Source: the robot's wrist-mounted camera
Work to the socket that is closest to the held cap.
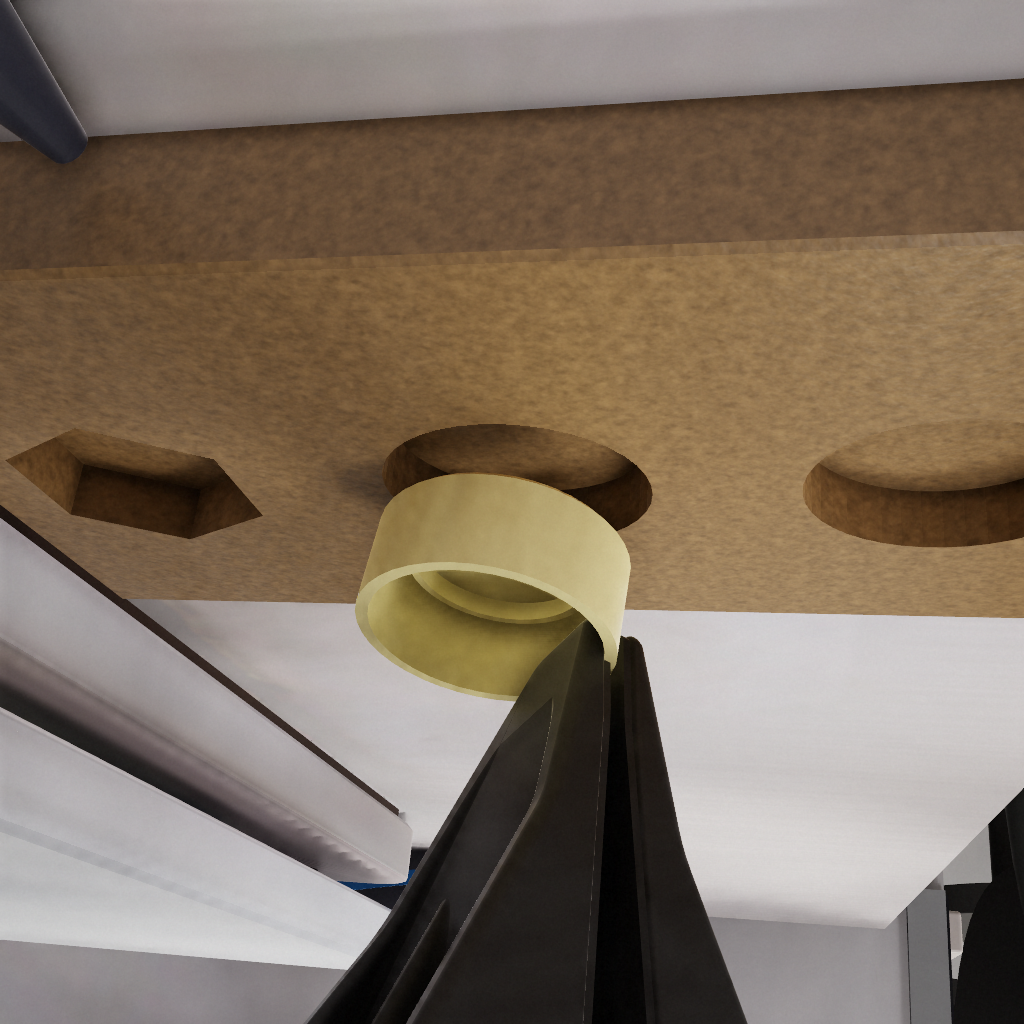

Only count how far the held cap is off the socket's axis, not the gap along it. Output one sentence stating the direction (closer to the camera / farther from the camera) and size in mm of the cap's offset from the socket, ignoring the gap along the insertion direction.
The cap is 3.4 mm farther from the camera.
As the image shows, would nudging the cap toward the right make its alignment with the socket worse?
No
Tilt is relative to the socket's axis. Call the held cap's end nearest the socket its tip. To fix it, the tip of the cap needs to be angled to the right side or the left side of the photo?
It needs to be angled to the left side.
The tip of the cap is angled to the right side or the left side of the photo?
It is angled to the right side.
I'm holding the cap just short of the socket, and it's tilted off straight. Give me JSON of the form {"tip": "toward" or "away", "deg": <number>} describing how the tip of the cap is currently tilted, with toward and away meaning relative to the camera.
{"tip": "away", "deg": 11}
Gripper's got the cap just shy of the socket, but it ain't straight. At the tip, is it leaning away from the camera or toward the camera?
Away
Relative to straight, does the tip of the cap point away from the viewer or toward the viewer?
away
